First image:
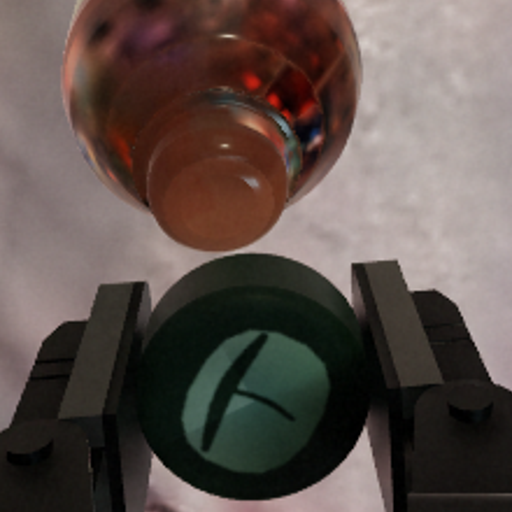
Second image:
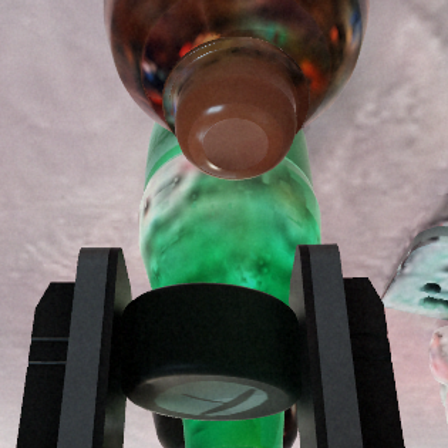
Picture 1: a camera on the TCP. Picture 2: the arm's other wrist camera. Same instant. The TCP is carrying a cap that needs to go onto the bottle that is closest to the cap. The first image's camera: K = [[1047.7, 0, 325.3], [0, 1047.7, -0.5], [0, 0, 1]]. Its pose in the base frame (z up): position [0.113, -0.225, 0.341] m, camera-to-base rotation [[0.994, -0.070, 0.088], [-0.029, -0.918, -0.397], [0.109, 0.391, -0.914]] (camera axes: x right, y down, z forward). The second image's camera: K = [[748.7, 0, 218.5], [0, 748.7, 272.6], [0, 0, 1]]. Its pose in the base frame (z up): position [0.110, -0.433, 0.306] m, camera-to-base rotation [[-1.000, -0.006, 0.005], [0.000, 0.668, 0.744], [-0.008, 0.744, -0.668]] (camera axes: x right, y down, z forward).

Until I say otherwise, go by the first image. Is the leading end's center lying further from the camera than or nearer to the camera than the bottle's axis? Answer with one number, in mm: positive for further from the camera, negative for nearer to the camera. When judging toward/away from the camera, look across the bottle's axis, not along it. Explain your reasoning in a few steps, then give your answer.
The first image: leading end at (254, 347), bottle at (218, 207)
The second image: leading end at (209, 314), bottle at (235, 145)
Let g be the gap along the axis, d the offset away from the first image's camera, and s the offset to the right in the first image
s ≈ 4.7 mm
In the first image it looks 19.9 mm out along the axis: 0.56 g + 0.83 d - 0.02 s = 19.9
In the second image it looks 29.4 mm out along the axis: 0.62 g - 0.78 d - 0.04 s = 29.4
Solving: g = 42.2 mm, d = -4.4 mm
So: -4.4
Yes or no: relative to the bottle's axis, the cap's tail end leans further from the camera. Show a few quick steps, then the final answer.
Leading end at (254, 347)
10 mm back along its center line: (256, 382)
If it were straight, that would be at (258, 399)
The difference has a component of 15.6 px nearer to the camera
At about 5.79 px/mm, that's 15.6 / 5.79 = 2.7 mm
Its tail end leans asin(2.7 / 10) = 16° that way, so its leading end points further from the camera
So: No
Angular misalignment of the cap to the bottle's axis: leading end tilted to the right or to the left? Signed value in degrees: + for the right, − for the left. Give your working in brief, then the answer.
Leading end at (254, 347)
10 mm back along its center line: (256, 382)
If it were straight, that would be at (258, 399)
The difference has a component of 1.4 px to the left
At about 7.52 px/mm, that's 1.4 / 7.52 = 0.2 mm
Its tail end leans asin(0.2 / 10) = 1° that way, so its leading end points to the right
So: 1
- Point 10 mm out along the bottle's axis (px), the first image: (219, 240)
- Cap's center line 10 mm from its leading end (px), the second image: (209, 368)
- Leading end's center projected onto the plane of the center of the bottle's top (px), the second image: (213, 160)
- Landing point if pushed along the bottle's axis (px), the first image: (243, 184)
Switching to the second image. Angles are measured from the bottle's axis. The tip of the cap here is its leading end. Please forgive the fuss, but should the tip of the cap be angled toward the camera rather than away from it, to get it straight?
No
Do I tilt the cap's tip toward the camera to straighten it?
No.
